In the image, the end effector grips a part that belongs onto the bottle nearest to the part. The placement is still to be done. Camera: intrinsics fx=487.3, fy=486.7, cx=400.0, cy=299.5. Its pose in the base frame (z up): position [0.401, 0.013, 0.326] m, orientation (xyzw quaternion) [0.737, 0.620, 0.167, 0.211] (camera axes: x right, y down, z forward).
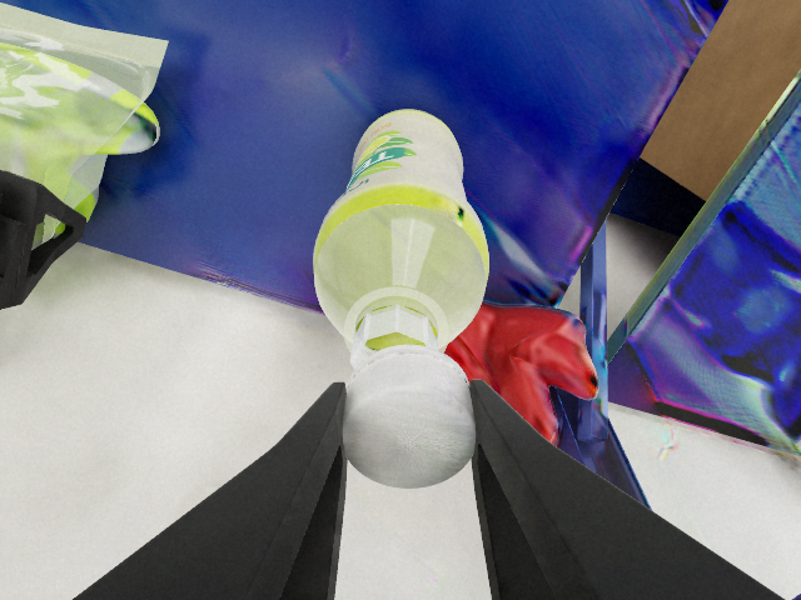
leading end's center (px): [408, 396]
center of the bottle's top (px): [394, 363]
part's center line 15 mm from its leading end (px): [408, 439]
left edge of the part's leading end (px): [346, 395]
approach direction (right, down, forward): [0.02, -0.52, 0.86]
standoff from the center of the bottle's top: 15.4 mm
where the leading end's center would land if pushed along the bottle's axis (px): [408, 358]

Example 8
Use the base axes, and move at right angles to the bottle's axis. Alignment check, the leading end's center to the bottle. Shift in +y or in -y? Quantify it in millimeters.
-y, 4.1 mm

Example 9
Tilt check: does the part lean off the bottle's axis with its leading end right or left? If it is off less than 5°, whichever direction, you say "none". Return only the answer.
none

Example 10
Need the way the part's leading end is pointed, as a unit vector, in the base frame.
[0.06, -0.02, -1.00]

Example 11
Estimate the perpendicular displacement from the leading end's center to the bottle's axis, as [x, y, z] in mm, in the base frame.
[1.2, -4.1, 0.0]

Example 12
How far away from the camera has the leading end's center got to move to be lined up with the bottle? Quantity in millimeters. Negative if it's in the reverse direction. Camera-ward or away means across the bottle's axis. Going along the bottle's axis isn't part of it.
2.0

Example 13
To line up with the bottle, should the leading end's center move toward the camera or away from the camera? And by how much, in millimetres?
away, 2.0 mm

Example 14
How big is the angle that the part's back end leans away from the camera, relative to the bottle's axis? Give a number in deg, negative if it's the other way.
-4

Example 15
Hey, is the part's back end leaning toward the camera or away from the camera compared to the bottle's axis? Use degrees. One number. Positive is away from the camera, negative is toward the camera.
-4

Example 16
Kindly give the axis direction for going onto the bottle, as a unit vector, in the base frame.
[0.00, 0.00, -1.00]
